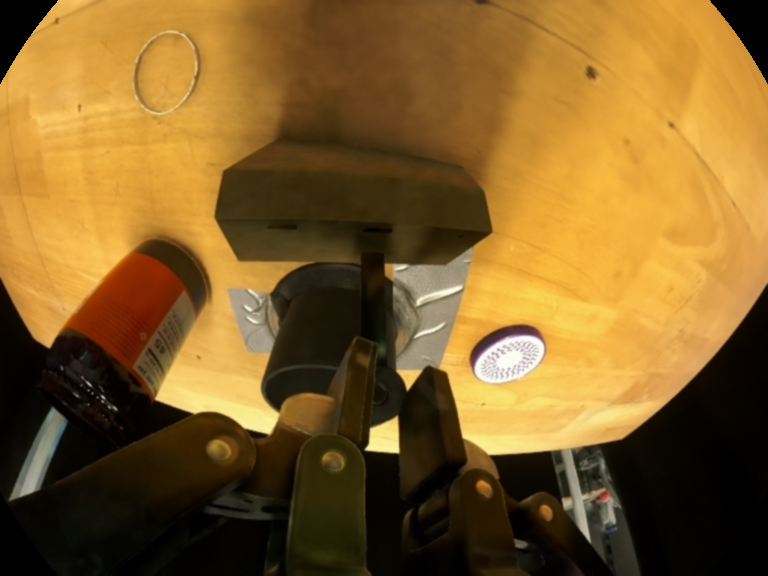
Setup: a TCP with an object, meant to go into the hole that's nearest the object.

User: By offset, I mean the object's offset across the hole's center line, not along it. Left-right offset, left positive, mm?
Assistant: 2.3 mm

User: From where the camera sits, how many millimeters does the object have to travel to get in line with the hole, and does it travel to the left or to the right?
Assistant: 2.3 mm, to the right

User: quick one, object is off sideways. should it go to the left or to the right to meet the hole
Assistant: to the right

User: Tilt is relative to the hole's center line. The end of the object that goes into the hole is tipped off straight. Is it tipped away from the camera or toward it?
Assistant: toward

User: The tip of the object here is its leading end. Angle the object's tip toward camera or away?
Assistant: away

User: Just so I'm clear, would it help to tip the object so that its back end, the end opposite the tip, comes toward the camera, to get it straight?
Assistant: Yes
